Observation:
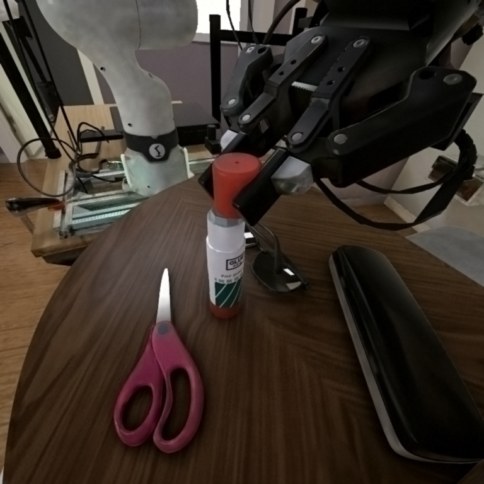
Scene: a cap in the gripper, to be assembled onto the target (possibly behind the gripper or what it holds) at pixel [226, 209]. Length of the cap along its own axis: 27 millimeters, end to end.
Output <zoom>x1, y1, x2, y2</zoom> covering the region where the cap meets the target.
<zoom>170, 130, 280, 240</zoom>
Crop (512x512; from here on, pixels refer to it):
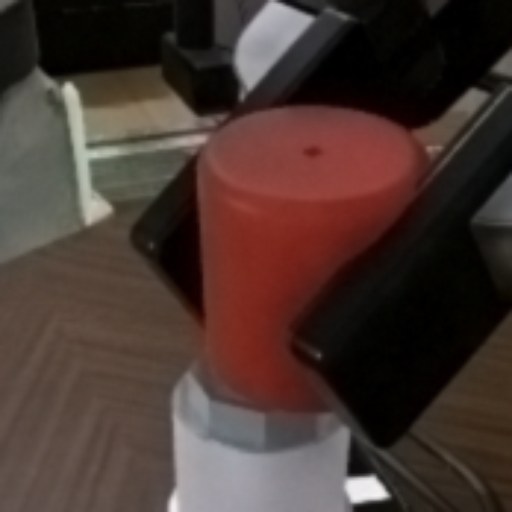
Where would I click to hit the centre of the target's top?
(262, 369)
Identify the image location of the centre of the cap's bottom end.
(312, 350)
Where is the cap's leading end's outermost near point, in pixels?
(312, 415)
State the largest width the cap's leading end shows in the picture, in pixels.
209 px
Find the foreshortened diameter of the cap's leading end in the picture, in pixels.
122 px
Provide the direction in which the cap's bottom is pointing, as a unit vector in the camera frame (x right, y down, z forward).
[-0.03, 0.72, 0.70]
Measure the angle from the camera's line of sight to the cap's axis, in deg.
55°
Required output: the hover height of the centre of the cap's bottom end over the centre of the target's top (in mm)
3.4 mm
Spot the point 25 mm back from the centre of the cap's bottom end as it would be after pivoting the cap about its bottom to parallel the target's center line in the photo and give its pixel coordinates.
(321, 160)
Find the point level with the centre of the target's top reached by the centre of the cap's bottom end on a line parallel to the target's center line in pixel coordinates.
(311, 372)
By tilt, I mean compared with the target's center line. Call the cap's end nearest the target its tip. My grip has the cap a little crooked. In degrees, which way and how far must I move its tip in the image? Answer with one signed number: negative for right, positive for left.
2°
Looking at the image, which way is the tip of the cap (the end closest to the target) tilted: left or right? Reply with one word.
right
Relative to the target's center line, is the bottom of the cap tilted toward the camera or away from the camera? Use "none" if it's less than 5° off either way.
none
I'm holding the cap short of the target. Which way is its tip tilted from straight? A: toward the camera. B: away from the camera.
B
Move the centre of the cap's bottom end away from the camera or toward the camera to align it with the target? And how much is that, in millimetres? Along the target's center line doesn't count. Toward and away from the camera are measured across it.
away, 0.3 mm
